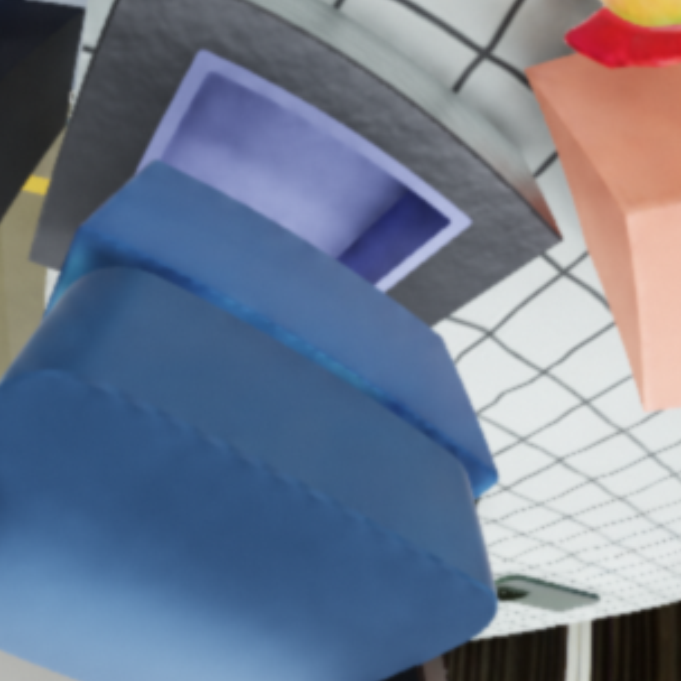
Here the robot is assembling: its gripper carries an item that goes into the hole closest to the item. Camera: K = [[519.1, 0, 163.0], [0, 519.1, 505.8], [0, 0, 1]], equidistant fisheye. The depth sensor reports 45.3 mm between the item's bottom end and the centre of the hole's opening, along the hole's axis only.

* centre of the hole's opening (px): (269, 231)
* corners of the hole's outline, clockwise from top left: (209, 69), (452, 221), (303, 344), (111, 256)
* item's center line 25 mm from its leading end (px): (212, 450)
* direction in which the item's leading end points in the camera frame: [0.18, -0.74, 0.65]
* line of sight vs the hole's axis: 38°
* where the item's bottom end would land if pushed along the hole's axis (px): (251, 227)
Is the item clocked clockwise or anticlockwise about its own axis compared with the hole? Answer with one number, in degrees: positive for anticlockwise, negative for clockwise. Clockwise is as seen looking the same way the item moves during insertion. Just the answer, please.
1
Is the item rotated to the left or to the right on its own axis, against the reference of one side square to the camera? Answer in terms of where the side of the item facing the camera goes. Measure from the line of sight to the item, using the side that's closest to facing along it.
right
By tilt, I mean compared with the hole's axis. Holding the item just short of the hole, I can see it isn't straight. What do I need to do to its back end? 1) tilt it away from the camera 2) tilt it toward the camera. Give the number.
1
